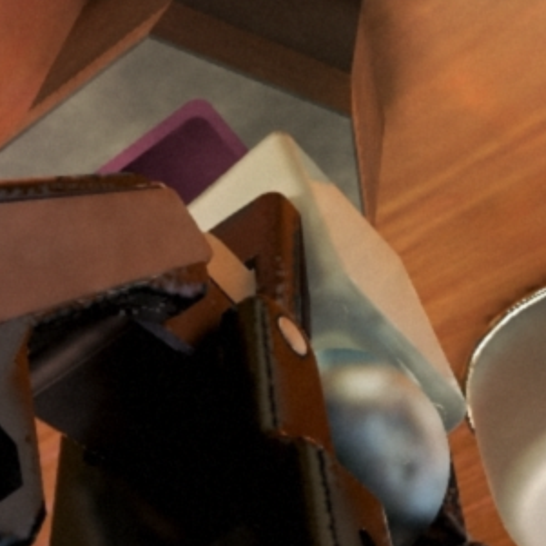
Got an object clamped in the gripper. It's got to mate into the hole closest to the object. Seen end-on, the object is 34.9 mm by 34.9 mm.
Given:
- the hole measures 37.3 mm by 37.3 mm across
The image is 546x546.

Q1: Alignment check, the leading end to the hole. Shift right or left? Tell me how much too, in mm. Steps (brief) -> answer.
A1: Leading end at (269, 259), hole at (187, 236)
Gap along the axis ≈ 26.0 mm
Pushed straight in, it lands at (277, 205)
Its miss has a component of 80.3 px right
Scale that way ≈ 5.08 px/mm
Offset = 80.3 / 5.08 = 15.8 mm
Final answer: left, 15.8 mm
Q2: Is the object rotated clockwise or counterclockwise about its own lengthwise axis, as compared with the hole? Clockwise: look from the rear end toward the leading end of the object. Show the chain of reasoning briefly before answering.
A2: Across its leading end, its midline runs from (194, 324) to (344, 194)
Matched to the hole, that would run from (192, 321) to (346, 197)
So it's rolled about 2° counterclockwise
Final answer: counterclockwise
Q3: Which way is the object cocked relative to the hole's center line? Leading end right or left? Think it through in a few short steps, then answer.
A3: Leading end at (269, 259)
50 mm back along its center line: (316, 391)
If it were straight, that would be at (247, 413)
The difference has a component of 61.5 px right
At about 7.47 px/mm, that's 61.5 / 7.47 = 8.2 mm
Its rear end leans asin(8.2 / 50) = 9° that way, so its leading end points left
Final answer: left
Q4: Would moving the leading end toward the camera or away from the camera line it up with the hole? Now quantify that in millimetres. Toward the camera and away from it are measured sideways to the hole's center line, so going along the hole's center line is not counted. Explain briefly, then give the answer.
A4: Leading end at (269, 259), hole at (187, 236)
Gap along the axis ≈ 26.0 mm
Pushed straight in, it lands at (277, 205)
Its miss has a component of 50.7 px toward the camera
Scale that way ≈ 4.64 px/mm
Offset = 50.7 / 4.64 = 10.9 mm
Final answer: away, 10.9 mm
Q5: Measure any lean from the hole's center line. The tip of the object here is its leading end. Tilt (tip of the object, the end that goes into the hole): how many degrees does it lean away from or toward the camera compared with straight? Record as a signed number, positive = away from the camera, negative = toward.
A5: 6°
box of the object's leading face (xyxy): [125, 123, 404, 386]
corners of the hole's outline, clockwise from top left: (52, 220), (199, 111), (318, 252), (176, 352)
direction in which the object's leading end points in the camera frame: [-0.23, -0.30, 0.93]
